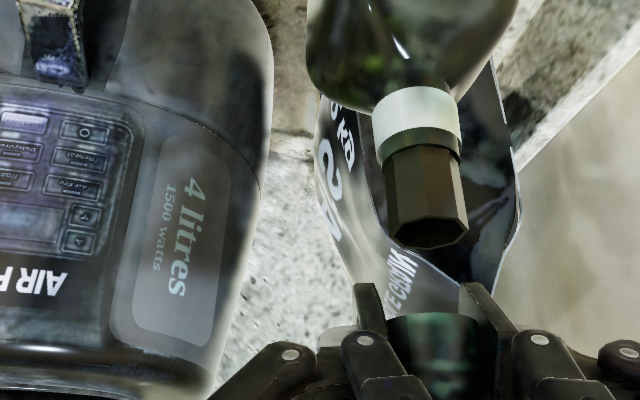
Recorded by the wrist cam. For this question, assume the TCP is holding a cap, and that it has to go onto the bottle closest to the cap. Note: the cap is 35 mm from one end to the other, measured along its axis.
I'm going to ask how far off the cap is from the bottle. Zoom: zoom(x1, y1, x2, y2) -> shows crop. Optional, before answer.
zoom(300, 150, 550, 400)
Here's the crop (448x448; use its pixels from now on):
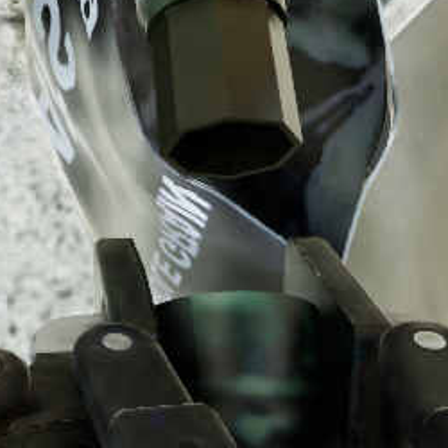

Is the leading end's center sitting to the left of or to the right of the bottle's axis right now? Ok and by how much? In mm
Left, 4.0 mm

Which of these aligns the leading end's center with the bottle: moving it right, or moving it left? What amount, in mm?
Right, 4.0 mm

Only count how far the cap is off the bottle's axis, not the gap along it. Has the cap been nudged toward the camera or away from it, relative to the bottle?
Away from it

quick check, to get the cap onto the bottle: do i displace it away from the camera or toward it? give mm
toward the camera, 5.3 mm

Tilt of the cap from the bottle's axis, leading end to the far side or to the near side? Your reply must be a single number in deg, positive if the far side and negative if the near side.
0

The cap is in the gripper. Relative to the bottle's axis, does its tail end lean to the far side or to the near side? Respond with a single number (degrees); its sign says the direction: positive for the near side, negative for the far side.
0

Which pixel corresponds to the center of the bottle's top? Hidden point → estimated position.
(230, 150)

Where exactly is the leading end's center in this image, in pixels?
(226, 319)

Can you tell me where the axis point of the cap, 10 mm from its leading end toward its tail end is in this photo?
(233, 379)

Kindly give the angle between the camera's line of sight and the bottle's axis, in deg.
64°

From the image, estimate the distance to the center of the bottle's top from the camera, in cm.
16.2 cm

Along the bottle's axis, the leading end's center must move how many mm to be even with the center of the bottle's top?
29.2 mm

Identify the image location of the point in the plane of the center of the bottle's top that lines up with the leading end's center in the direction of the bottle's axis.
(209, 164)

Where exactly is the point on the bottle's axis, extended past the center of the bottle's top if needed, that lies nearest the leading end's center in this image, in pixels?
(249, 309)
